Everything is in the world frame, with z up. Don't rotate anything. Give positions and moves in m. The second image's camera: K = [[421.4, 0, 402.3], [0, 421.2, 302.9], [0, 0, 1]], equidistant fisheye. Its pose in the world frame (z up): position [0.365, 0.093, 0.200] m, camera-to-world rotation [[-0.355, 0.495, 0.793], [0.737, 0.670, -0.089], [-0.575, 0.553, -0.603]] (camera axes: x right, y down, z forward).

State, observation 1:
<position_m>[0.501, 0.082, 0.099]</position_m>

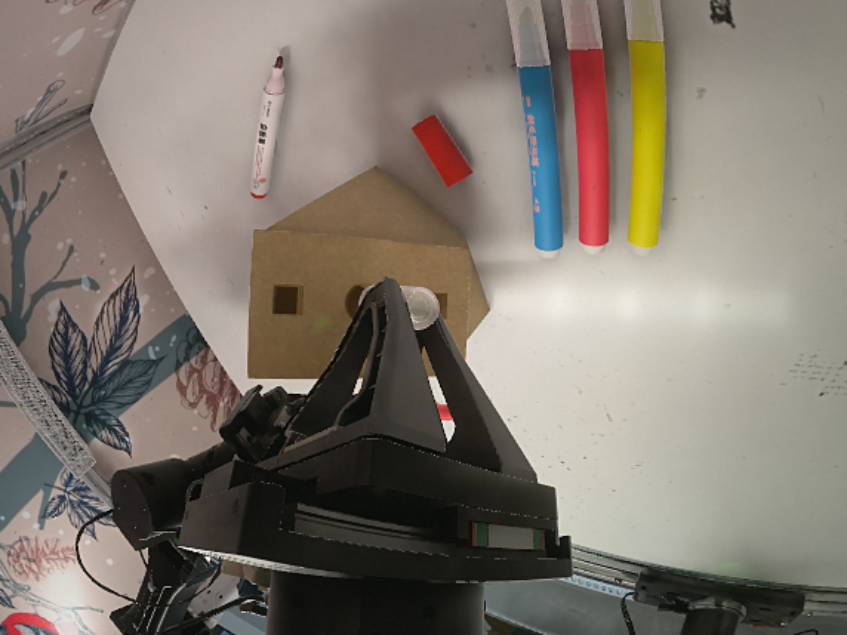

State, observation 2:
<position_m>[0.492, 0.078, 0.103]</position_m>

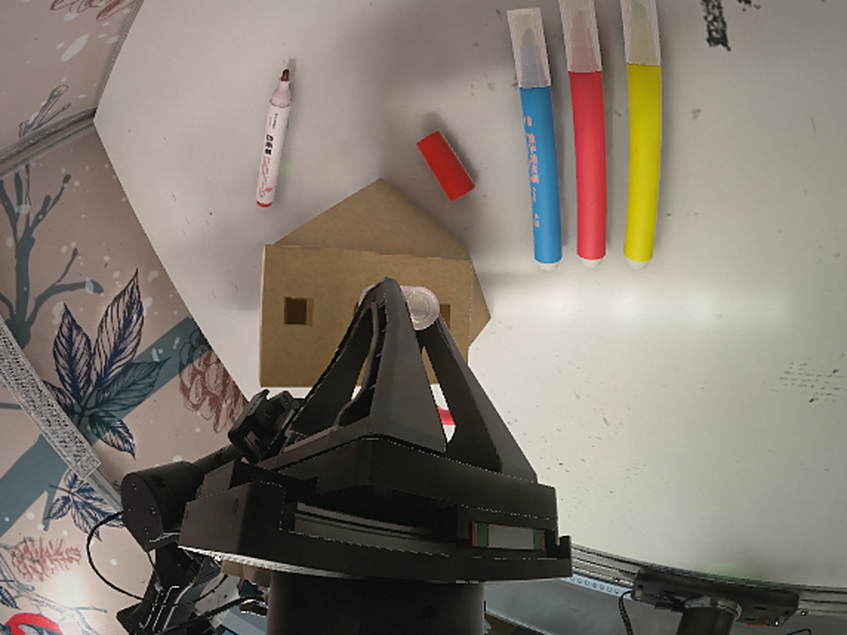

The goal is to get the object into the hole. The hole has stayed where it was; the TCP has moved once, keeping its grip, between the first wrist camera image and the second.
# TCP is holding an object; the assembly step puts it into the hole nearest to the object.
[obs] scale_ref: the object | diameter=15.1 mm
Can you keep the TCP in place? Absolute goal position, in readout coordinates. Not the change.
[0.492, 0.078, 0.103]
